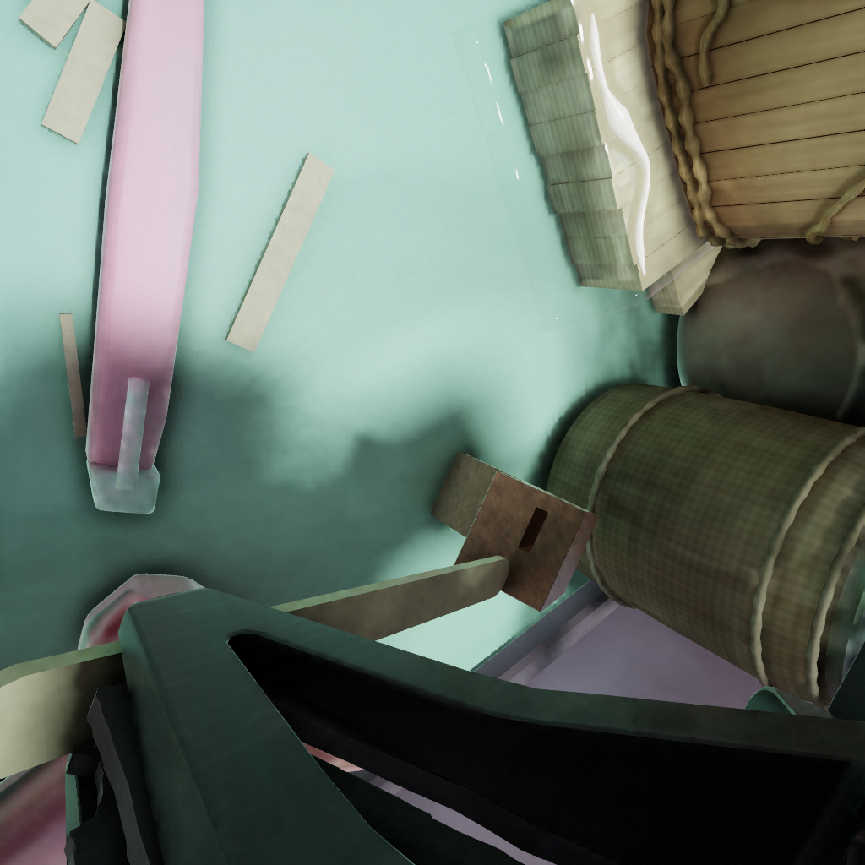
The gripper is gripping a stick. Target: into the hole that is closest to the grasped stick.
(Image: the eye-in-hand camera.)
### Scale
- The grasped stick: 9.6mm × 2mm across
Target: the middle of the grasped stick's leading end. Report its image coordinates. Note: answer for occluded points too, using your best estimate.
(504, 573)
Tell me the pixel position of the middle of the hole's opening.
(533, 529)
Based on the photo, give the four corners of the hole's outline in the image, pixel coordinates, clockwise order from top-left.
(536, 506), (548, 512), (529, 553), (517, 547)
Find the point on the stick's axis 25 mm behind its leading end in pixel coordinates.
(455, 588)
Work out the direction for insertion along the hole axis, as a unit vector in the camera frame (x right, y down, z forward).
[0.32, 0.15, 0.93]
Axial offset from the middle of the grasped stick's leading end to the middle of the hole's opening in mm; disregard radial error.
Unclear from nearly end-on: about 0 to 4 mm. A side view would help.
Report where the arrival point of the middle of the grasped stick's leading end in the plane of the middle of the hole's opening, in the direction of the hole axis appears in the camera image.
(504, 573)
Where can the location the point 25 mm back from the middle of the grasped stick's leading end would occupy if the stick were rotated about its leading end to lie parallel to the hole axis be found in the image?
(477, 582)
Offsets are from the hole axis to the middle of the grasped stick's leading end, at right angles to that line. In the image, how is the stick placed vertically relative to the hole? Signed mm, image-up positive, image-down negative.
-10 mm
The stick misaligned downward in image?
Yes
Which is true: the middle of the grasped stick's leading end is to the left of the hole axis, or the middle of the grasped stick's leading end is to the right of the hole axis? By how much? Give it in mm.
Left, 7 mm
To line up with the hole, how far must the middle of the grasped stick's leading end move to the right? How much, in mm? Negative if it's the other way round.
7
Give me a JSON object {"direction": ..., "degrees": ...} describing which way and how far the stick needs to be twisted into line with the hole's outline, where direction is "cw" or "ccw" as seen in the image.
{"direction": "cw", "degrees": 5.1}
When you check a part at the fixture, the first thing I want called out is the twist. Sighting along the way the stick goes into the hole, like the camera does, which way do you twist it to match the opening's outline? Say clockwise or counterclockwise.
clockwise
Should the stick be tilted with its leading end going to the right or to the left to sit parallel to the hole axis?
Left
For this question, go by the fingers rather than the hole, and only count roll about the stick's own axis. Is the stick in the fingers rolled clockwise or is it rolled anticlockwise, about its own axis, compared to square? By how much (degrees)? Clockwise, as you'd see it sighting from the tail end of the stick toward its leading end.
Anticlockwise, 6.7 degrees
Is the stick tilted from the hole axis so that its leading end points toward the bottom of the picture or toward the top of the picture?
Up
